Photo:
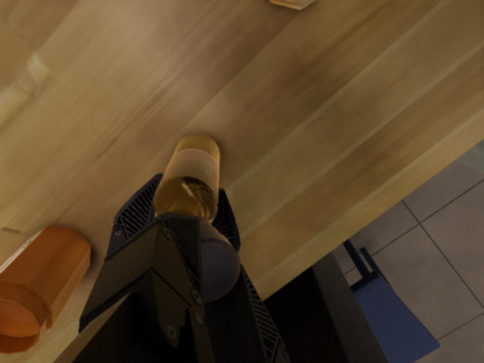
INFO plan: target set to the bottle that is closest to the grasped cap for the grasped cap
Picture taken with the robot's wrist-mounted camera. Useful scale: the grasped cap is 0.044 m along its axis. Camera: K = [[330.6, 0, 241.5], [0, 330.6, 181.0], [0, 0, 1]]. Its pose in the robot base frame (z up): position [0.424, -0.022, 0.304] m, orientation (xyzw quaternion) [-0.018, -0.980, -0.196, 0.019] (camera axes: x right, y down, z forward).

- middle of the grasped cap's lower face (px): [192, 236]
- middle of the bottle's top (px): [180, 226]
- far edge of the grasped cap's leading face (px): [188, 257]
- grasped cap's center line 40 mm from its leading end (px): [204, 267]
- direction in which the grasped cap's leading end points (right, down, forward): [-0.29, -0.23, 0.93]
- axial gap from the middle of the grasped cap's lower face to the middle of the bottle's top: 9.9 mm
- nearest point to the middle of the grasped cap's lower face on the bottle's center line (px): [178, 235]
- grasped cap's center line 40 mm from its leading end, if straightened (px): [184, 280]
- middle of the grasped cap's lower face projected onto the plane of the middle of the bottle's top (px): [193, 227]
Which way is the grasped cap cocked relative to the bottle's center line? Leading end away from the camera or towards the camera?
away
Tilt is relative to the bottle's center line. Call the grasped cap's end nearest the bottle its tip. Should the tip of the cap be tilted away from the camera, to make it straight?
No
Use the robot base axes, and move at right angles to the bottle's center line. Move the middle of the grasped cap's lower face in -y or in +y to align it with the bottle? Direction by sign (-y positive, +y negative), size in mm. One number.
1.2
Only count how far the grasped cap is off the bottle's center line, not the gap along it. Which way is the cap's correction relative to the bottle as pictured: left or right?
Left
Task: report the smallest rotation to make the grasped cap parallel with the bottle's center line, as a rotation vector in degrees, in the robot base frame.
[-8, 15, 0]
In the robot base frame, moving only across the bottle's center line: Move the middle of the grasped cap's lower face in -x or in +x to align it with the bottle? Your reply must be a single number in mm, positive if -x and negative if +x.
-8.0
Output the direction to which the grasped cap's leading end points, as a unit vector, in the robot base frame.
[0.26, 0.14, -0.96]
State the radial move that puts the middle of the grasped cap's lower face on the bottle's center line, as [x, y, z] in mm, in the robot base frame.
[8.0, -1.2, 0.0]
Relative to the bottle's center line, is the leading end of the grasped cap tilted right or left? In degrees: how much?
left, 12.1 degrees
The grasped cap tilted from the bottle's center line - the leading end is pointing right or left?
left
